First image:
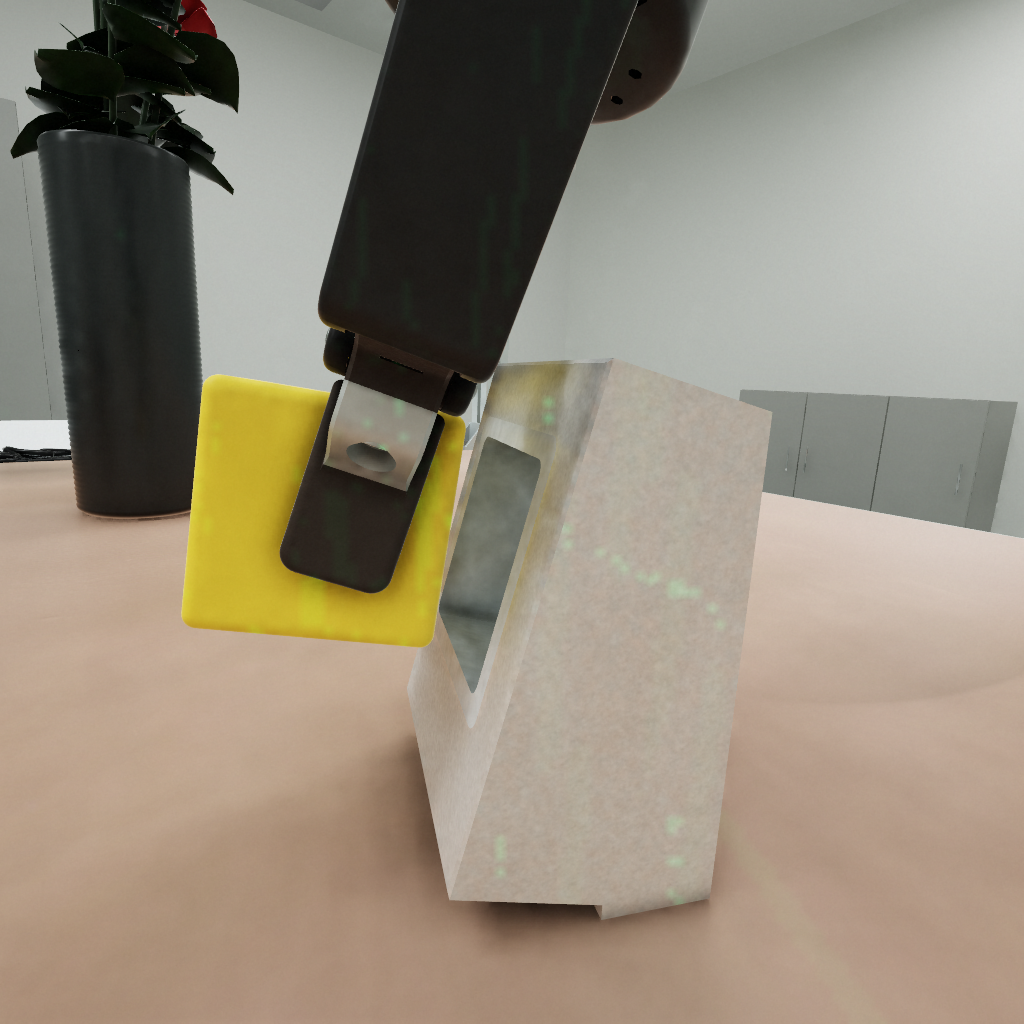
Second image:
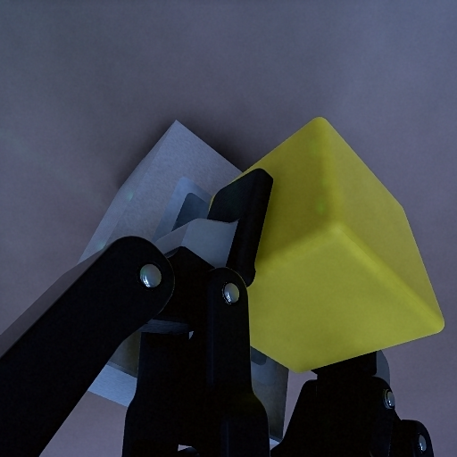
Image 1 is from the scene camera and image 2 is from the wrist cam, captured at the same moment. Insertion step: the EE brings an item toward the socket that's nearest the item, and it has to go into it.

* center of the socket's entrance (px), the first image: (480,548)
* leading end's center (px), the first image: (441,516)
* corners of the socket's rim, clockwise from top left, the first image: (486,435), (543,460), (473,698), (437,609)
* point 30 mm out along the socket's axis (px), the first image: (358,522)
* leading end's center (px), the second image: (250,281)
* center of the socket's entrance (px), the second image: (224,274)
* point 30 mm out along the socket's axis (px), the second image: (280,242)
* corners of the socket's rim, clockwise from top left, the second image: (188,189), (280,255), (265,368), (142,301)
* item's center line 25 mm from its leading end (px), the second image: (307,252)
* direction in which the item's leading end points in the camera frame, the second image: [-0.69, 0.46, 0.56]
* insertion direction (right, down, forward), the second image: [-0.62, 0.43, 0.66]
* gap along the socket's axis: 10.6 mm
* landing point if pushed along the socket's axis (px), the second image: (232,290)
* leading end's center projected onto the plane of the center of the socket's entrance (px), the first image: (481,525)

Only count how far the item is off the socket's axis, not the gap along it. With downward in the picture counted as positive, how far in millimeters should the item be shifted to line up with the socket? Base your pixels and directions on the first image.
+5.7 mm

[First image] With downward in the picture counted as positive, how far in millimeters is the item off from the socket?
-5.7 mm

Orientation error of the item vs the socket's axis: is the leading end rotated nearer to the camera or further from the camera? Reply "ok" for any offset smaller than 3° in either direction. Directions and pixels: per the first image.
nearer

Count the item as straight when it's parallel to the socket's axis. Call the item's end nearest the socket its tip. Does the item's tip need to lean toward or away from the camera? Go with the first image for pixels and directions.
It needs to lean away from the camera.

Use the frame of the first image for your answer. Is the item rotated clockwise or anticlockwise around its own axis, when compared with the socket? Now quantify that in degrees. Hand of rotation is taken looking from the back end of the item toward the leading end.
1.6° anticlockwise

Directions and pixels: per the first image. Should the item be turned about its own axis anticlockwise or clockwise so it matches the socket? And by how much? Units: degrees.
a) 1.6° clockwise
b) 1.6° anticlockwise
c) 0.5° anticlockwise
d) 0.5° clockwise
a

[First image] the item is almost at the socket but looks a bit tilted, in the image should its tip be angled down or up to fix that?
its tip should be angled down.

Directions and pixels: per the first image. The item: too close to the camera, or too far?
Too far

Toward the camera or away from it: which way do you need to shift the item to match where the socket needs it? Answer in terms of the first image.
Toward

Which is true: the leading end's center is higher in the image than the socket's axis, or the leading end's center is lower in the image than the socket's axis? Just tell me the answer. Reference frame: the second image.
lower

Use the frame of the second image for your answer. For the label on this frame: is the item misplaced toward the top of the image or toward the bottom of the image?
Bottom
